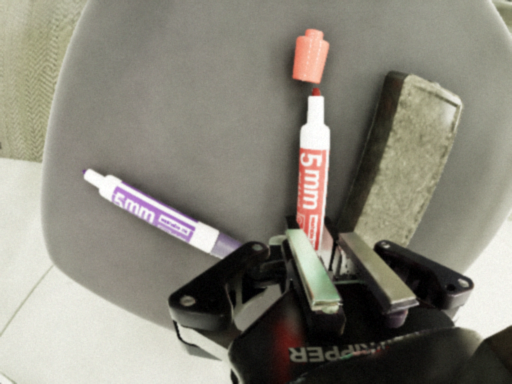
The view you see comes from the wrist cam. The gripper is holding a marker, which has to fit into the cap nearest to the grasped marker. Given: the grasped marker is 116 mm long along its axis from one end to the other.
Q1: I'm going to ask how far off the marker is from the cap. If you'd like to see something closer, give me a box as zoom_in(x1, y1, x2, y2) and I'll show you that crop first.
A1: zoom_in(250, 60, 350, 160)
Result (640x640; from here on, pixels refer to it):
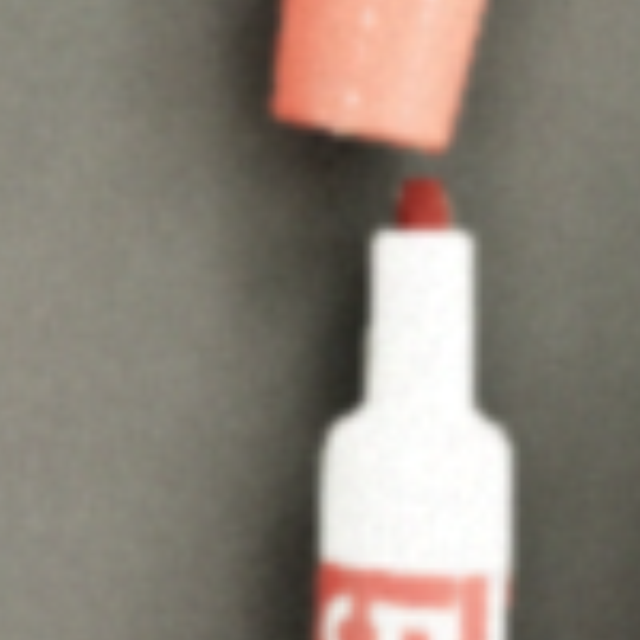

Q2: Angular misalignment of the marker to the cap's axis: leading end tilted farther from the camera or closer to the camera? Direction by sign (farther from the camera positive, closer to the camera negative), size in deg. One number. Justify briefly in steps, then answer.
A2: If it were straight, the marker would be seen about 90° from end-on
It's seen about 84° from end-on
Its back end leans 90 - 84 = 6° closer to the camera, so its leading end points farther from the camera
So: 6

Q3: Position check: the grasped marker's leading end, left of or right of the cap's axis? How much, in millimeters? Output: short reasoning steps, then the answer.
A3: Leading end at (422, 178), cap at (358, 134)
Gap along the axis ≈ 2.7 mm
Pushed straight in, it lands at (428, 149)
Its miss has a component of 71.2 px right
Scale that way ≈ 11.31 px/mm
Offset = 71.2 / 11.31 = 6.3 mm
So: 6.3 mm right

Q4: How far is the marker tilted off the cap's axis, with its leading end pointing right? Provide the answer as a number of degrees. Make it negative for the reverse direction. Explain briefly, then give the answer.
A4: Leading end at (422, 178)
30 mm back along its center line: (416, 505)
If it were straight, that would be at (358, 492)
The difference has a component of 58.1 px right
At about 10.8 px/mm, that's 58.1 / 10.8 = 5.4 mm
Its back end leans asin(5.4 / 30) = 10° that way, so its leading end points left
So: -10

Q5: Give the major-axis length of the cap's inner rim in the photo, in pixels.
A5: 154

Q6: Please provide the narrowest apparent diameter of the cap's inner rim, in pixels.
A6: 3

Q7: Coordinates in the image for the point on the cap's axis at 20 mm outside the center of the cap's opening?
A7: (317, 349)

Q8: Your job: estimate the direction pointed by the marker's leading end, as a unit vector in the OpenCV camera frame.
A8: [-0.01, -0.95, -0.31]
